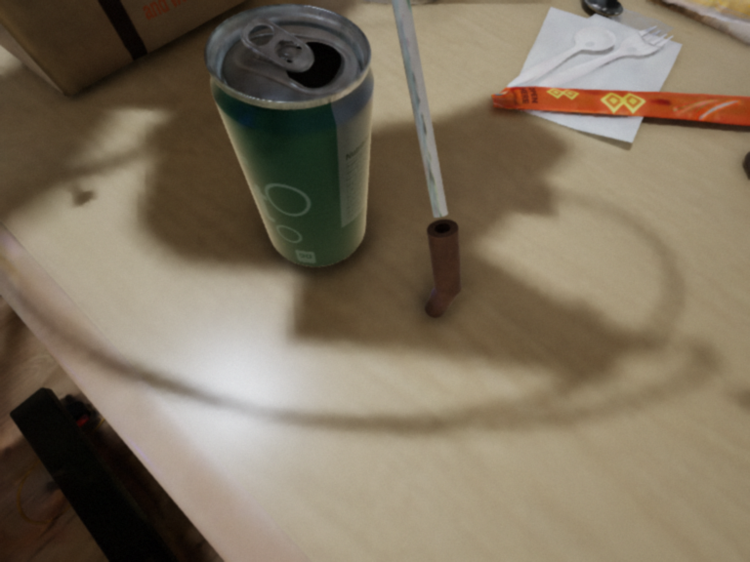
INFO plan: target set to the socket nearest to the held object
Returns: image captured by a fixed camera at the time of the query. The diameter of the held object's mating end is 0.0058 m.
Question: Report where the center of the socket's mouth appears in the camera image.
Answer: [442, 228]
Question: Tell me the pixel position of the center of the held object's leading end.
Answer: [440, 215]
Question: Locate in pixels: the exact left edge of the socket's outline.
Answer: [434, 229]
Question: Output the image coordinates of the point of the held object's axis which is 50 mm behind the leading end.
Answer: [415, 76]
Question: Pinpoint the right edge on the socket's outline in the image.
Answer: [450, 227]
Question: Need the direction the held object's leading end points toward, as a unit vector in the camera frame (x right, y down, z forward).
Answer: [0.25, 0.89, 0.38]
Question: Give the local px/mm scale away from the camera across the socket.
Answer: 1.4
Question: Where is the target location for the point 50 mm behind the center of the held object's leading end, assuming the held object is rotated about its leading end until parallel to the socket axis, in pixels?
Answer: [427, 77]
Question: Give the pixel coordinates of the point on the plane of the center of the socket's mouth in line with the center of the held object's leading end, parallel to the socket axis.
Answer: [441, 228]
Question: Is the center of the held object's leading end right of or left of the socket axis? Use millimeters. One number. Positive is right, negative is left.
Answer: 0
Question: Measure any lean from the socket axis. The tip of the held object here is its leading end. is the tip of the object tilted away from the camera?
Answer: no
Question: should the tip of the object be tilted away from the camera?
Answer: yes
